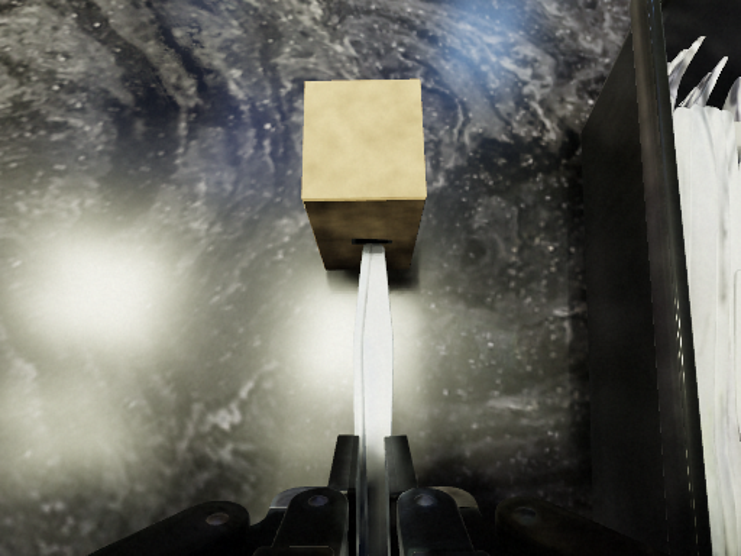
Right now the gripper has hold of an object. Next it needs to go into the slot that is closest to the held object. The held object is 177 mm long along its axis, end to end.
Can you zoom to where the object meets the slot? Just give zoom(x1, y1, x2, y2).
zoom(300, 210, 450, 360)
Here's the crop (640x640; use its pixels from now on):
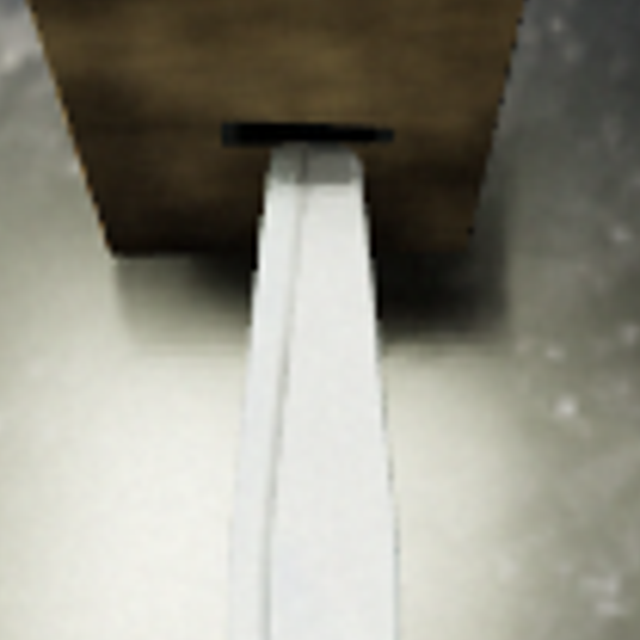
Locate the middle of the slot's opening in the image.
x=307, y=132
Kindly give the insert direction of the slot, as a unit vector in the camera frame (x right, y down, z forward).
[-0.02, -0.96, 0.29]
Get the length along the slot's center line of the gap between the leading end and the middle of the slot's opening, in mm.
1
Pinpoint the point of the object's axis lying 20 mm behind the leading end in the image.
x=313, y=370
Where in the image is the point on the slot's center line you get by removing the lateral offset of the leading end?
x=308, y=142
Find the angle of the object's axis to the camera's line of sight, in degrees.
60
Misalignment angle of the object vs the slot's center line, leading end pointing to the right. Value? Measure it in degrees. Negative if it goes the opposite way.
1
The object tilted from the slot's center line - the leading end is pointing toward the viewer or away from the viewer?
away
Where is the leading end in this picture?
x=315, y=146
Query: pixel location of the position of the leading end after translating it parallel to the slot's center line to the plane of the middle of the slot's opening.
x=315, y=136
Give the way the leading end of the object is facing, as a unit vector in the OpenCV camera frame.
[0.01, -0.90, 0.43]
